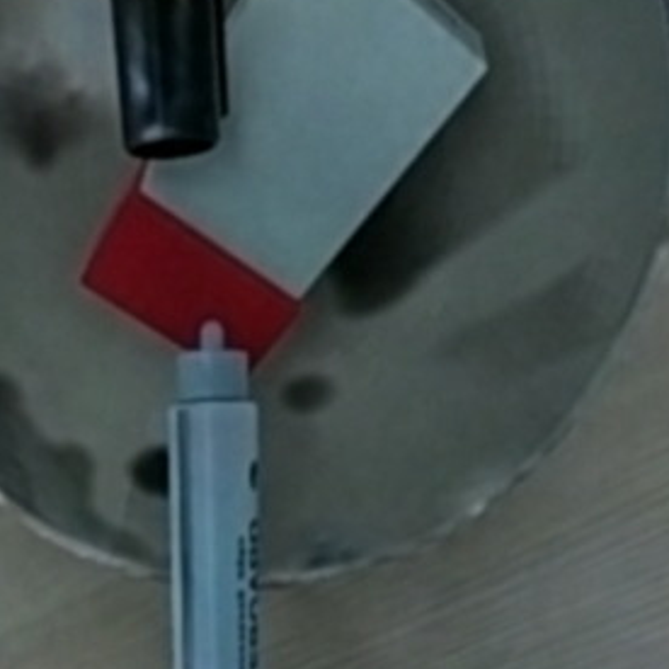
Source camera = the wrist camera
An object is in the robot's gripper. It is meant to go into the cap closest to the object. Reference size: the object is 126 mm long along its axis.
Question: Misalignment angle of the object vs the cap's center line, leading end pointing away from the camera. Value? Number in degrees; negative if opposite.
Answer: 7
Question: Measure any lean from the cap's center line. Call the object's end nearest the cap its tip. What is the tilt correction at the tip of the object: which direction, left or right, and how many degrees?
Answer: Left, 3°
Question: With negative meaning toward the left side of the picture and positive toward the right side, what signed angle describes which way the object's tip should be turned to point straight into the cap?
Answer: -3°
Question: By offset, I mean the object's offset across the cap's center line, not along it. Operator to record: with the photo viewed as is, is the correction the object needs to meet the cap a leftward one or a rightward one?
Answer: Leftward
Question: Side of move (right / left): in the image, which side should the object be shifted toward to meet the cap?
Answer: Left
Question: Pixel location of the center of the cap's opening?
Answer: (172, 149)
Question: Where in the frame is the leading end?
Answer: (211, 321)
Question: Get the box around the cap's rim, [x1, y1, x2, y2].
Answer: [131, 138, 214, 159]
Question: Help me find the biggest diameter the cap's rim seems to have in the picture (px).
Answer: 83 px
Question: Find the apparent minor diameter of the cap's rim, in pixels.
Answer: 20 px
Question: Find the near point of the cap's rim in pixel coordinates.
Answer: (171, 139)
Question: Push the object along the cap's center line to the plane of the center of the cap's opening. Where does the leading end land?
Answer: (200, 149)
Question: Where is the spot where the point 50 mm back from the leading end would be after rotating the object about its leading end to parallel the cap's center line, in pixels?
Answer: (230, 612)
